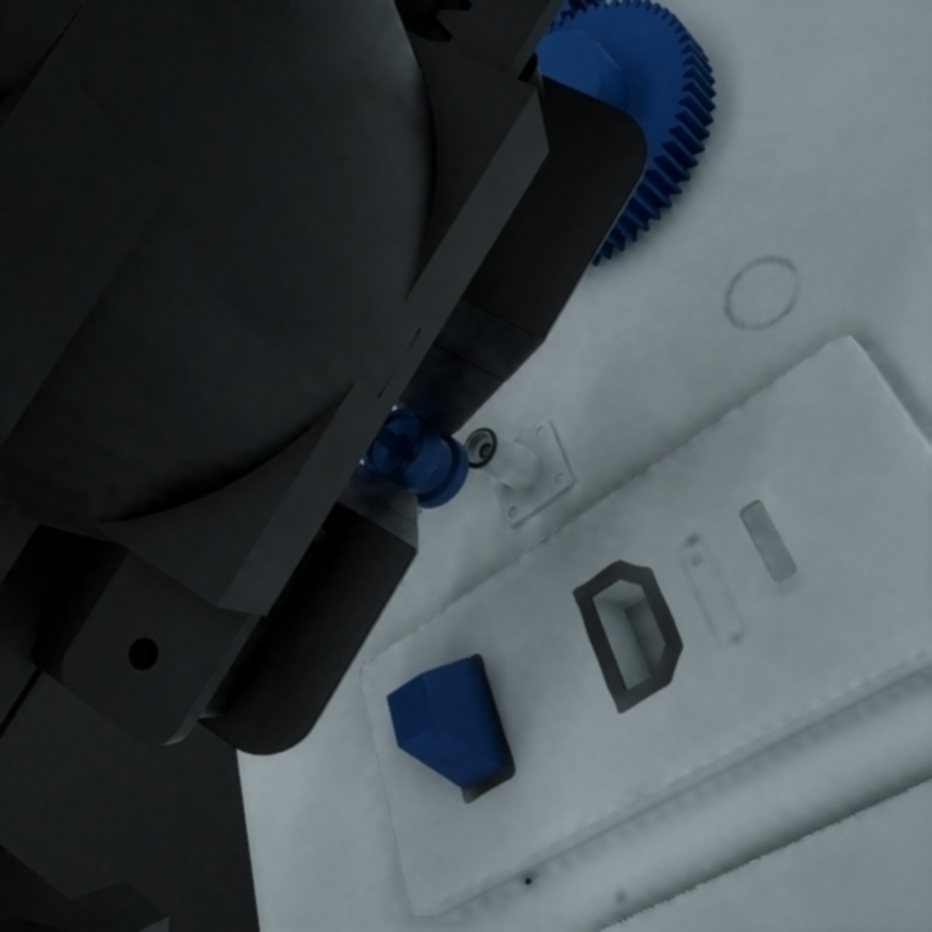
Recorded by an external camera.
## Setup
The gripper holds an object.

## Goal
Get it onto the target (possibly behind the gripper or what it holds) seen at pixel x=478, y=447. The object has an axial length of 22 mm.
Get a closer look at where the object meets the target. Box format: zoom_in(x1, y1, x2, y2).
zoom_in(330, 360, 530, 560)
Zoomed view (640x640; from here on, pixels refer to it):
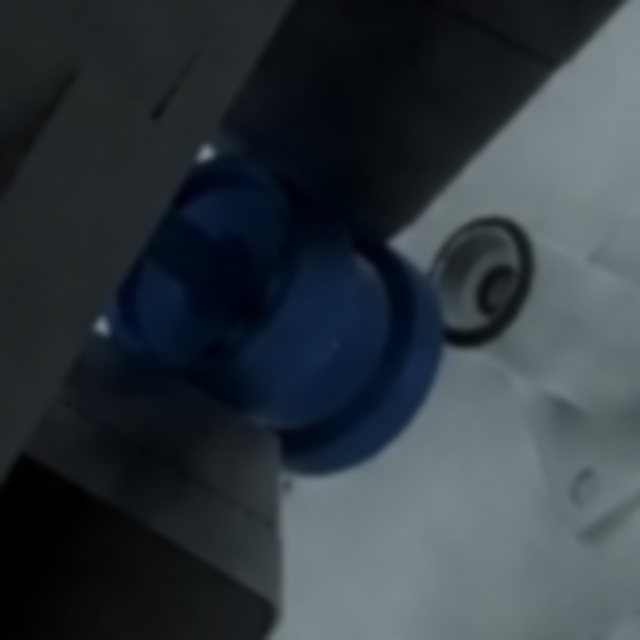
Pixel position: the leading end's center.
(342, 363)
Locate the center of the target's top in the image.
(474, 279)
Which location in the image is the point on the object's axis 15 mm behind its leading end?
(199, 261)
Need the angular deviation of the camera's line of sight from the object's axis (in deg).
41°
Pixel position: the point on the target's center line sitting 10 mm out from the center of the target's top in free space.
(364, 223)
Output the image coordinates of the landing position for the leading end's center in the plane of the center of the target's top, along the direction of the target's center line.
(404, 392)
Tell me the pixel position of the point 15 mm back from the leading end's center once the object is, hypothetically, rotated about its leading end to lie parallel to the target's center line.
(164, 282)
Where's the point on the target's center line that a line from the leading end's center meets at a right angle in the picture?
(413, 248)
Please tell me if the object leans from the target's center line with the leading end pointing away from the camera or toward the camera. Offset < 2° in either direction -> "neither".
Away
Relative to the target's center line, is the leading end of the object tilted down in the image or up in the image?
Down
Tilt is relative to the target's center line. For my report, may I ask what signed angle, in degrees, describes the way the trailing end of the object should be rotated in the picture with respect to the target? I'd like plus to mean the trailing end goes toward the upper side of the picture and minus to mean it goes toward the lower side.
-7°
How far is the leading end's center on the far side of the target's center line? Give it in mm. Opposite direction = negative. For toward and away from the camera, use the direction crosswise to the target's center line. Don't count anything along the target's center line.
1.3
